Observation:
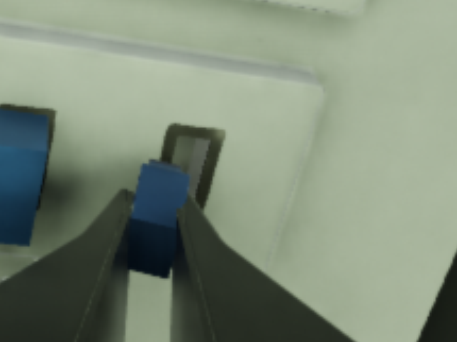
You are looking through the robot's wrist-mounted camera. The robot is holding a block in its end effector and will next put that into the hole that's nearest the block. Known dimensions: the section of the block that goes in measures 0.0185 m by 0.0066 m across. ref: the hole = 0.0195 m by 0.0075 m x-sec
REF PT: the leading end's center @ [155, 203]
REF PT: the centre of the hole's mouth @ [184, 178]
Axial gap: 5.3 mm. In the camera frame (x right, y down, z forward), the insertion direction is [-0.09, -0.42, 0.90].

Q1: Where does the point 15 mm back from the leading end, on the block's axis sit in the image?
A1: [152, 228]

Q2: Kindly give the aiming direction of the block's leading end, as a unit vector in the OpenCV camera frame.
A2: [0.09, -0.22, 0.97]

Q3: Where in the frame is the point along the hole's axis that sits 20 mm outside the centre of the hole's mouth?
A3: [203, 228]

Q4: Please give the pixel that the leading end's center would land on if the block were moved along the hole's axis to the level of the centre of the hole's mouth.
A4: [151, 190]

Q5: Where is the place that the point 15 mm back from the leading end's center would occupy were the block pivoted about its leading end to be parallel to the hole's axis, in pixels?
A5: [167, 243]

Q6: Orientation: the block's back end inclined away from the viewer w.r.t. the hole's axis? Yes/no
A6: no

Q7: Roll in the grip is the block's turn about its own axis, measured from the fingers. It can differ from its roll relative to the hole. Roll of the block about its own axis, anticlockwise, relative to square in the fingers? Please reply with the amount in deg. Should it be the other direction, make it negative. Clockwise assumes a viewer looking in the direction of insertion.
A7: -10.5
